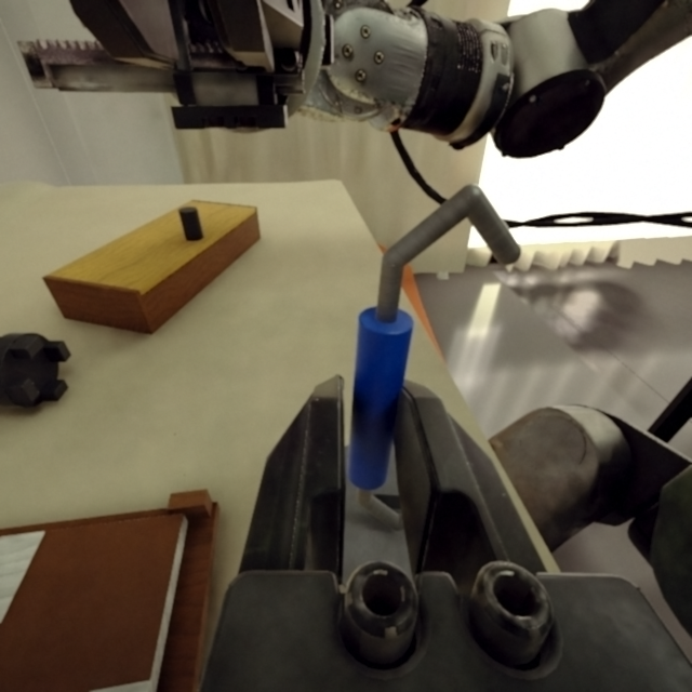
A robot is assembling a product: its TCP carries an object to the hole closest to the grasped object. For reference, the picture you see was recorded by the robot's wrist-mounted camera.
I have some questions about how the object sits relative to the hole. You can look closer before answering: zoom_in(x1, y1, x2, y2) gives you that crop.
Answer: zoom_in(270, 340, 560, 630)
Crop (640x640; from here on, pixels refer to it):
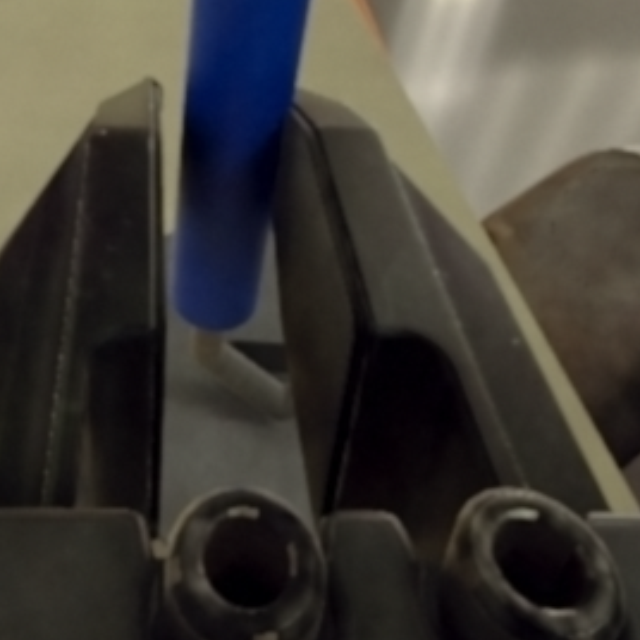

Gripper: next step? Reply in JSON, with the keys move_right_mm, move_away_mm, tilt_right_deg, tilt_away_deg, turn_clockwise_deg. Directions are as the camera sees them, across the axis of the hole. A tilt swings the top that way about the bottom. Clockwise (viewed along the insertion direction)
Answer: {"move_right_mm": 0.4, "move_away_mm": 10.3, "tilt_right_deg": 0, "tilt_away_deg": -5, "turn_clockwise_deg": 0}

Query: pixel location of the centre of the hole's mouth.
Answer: (292, 366)

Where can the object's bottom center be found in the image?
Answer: (279, 412)

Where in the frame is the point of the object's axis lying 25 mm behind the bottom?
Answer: (300, 318)

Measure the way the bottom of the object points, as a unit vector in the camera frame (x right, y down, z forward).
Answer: [-0.05, 0.83, 0.56]

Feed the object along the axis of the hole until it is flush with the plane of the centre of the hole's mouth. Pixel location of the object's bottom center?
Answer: (277, 422)
